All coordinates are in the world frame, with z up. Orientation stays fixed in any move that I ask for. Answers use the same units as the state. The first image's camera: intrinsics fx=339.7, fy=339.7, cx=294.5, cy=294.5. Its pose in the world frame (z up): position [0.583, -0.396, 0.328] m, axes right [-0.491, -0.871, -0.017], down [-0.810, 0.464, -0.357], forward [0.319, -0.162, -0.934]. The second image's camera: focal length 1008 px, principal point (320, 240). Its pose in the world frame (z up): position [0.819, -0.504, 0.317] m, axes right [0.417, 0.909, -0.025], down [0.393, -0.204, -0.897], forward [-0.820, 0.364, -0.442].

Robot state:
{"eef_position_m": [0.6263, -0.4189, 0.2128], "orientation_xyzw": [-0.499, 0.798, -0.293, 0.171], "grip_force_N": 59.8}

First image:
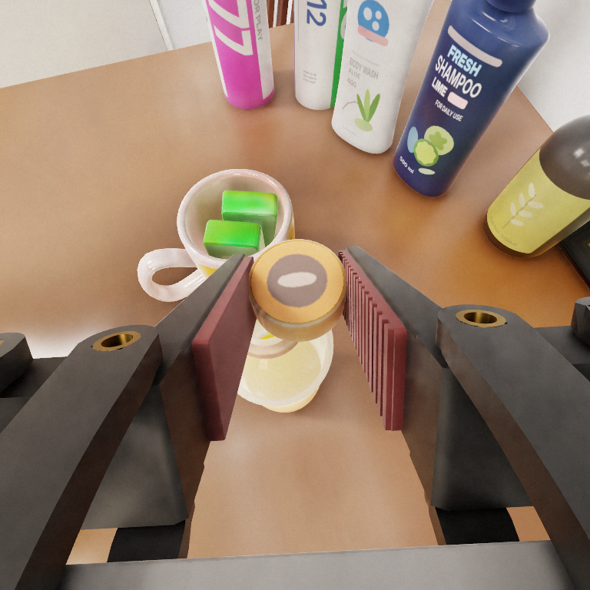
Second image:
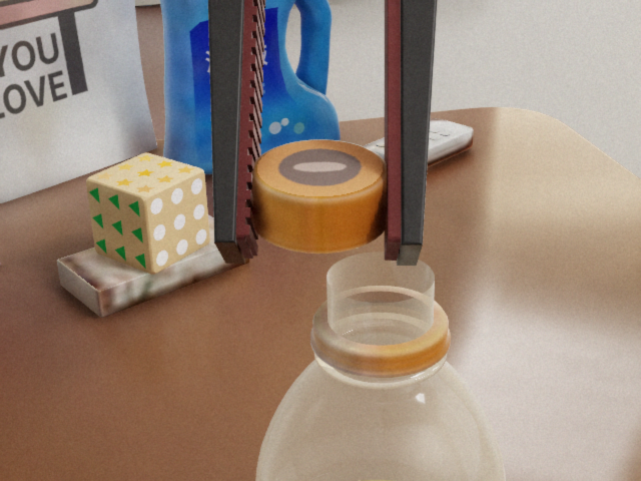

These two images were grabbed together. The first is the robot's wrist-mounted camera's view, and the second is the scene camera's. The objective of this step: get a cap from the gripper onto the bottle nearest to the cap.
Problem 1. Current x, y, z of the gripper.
[0.6263, -0.4189, 0.2128]
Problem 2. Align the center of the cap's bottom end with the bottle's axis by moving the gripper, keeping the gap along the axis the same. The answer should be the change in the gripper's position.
[0.0085, 0.0117, 0.0000]
